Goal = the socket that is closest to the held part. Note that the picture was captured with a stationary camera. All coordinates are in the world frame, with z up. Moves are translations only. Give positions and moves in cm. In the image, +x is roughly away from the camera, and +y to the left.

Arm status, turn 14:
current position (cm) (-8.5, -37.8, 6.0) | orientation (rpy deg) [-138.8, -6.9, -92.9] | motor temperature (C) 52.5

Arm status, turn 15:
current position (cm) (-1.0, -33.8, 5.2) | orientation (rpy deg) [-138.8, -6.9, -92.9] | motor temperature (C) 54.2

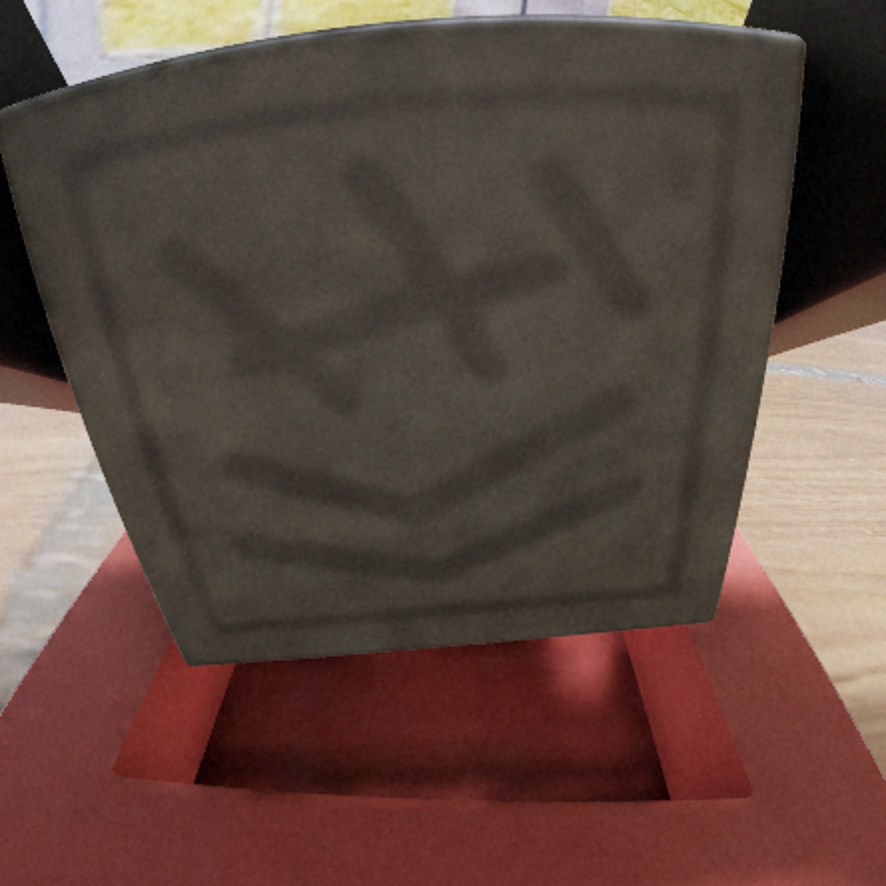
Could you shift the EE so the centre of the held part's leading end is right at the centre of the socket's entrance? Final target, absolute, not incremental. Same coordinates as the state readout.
(-2.1, -33.7, 4.3)
